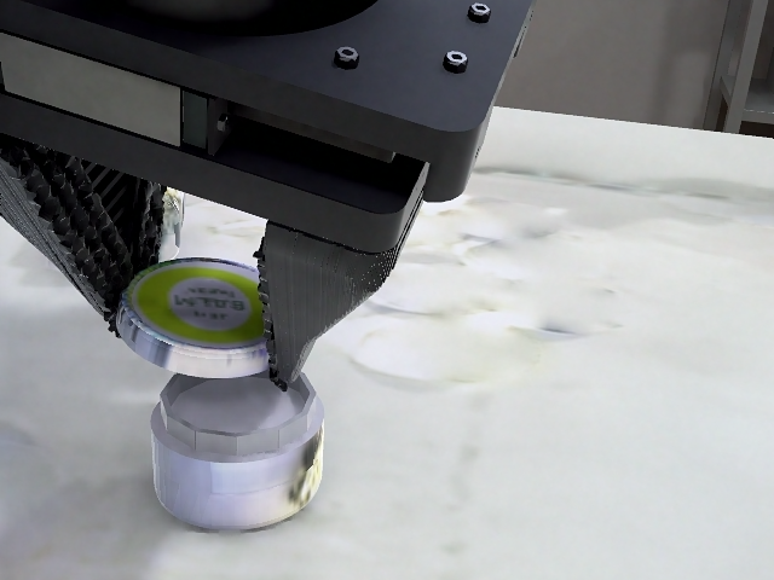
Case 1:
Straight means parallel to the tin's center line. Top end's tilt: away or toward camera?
toward
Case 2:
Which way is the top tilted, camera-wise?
Toward the camera.
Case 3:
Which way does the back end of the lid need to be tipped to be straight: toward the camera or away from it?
The back end needs to be tipped away from the camera.
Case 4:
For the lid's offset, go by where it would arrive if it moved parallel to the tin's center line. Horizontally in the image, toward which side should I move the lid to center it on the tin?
The right.
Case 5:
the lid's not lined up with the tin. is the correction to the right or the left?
to the right
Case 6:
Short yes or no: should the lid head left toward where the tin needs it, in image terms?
No
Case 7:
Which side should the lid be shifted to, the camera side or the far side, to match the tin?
The camera side, 11.1 mm.
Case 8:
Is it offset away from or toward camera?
Away
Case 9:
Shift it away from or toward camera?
Toward
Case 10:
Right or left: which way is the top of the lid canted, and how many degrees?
Right, 8.7 degrees
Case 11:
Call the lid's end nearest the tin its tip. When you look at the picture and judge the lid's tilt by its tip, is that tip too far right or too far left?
The tip is too far left.
